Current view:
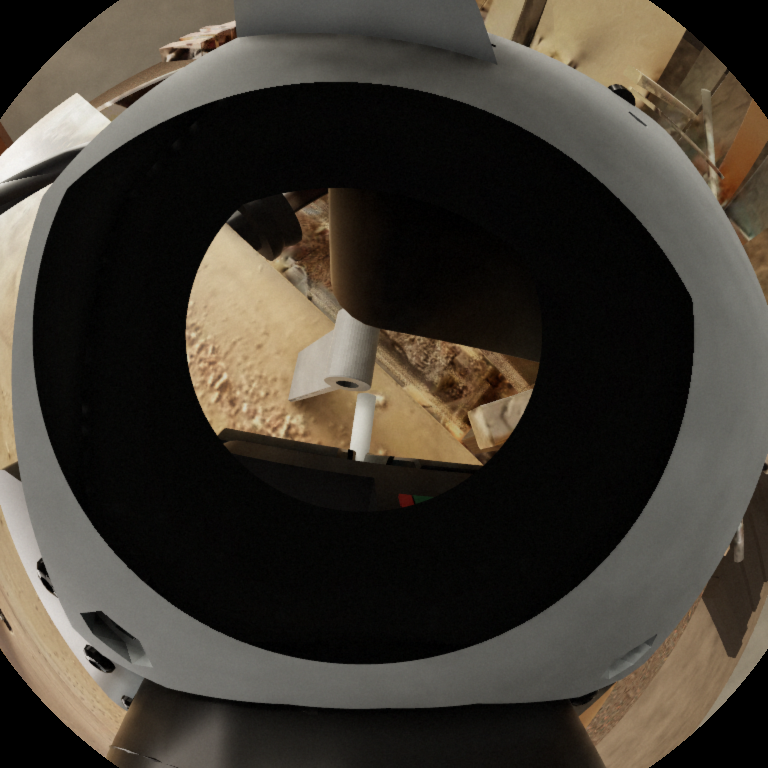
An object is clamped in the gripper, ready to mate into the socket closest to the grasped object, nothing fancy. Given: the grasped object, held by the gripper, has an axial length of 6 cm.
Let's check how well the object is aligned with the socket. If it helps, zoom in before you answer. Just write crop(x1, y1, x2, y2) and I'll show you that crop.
crop(310, 360, 430, 480)
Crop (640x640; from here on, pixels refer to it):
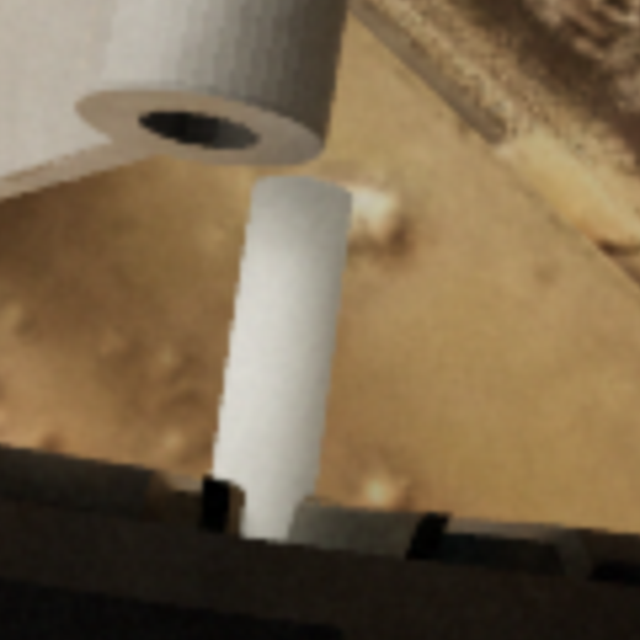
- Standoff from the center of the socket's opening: 2.5 mm
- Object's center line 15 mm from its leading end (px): [277, 380]
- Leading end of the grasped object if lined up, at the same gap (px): [193, 161]

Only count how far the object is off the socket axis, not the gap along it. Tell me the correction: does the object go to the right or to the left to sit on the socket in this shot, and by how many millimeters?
To the left, 8.6 millimeters
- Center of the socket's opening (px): [199, 130]
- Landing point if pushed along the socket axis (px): [307, 161]

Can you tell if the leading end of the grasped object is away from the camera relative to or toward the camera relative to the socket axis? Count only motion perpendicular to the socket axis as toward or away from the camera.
Away
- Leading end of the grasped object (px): [303, 191]
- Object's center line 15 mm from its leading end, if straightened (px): [274, 382]
